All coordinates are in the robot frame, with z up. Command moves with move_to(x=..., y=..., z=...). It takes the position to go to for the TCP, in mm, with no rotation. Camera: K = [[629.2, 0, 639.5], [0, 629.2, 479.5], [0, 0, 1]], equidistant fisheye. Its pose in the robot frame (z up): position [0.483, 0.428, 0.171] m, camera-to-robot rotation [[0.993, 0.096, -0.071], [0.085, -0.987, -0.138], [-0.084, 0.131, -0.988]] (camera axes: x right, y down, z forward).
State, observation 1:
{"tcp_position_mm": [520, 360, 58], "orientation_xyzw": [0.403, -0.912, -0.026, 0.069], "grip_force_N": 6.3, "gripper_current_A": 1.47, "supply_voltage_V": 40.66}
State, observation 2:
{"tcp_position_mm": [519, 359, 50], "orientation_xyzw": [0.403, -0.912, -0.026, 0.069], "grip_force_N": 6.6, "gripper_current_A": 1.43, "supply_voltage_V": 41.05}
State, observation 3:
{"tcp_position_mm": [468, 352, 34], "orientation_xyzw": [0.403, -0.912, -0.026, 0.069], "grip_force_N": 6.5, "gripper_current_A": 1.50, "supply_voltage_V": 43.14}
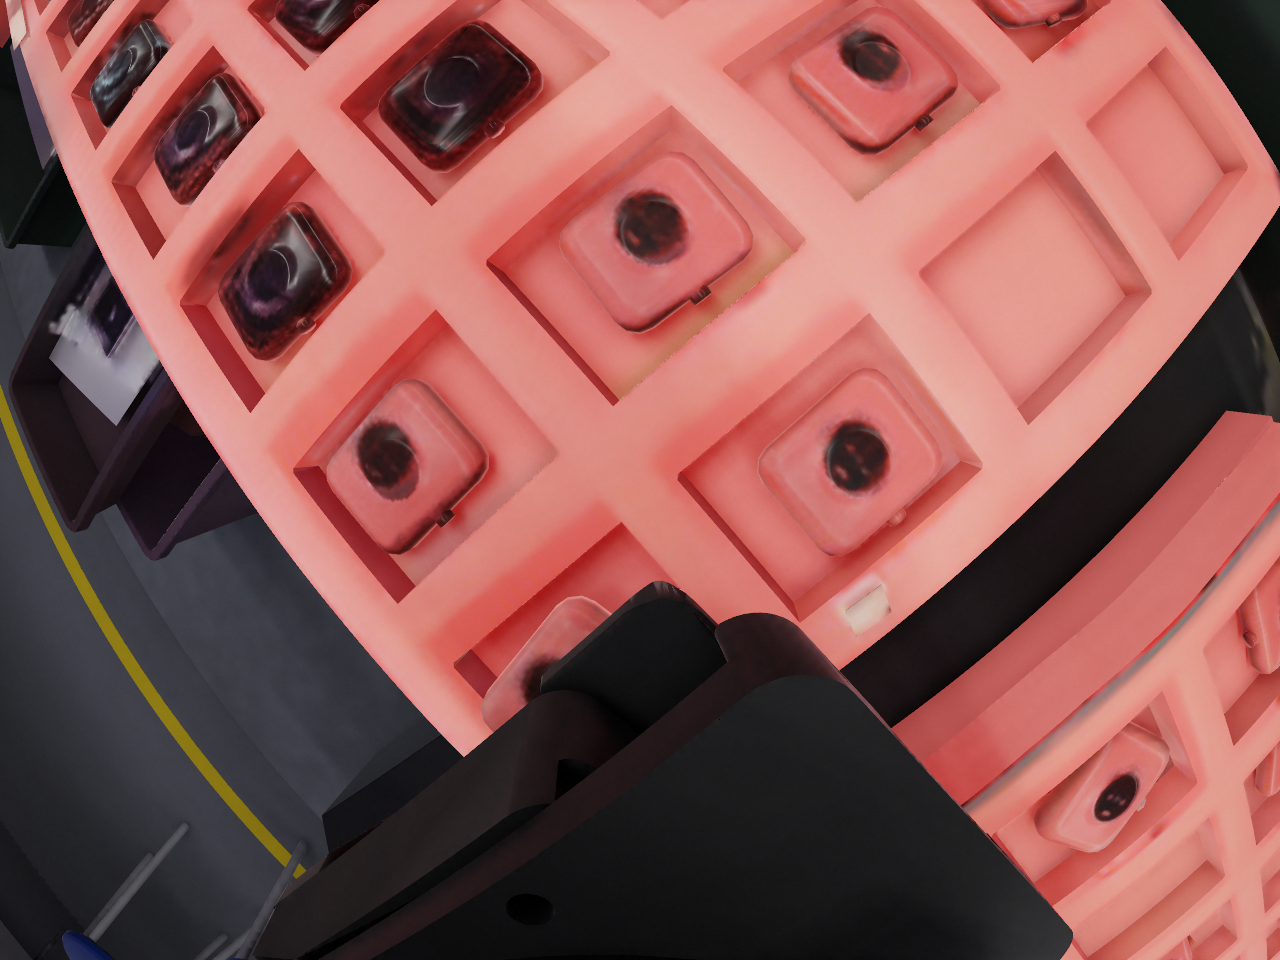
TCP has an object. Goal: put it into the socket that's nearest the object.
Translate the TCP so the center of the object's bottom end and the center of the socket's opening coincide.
move_to(x=470, y=354, z=25)

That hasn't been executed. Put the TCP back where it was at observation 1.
move_to(x=520, y=360, z=58)

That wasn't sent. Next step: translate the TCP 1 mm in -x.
move_to(x=467, y=352, z=34)
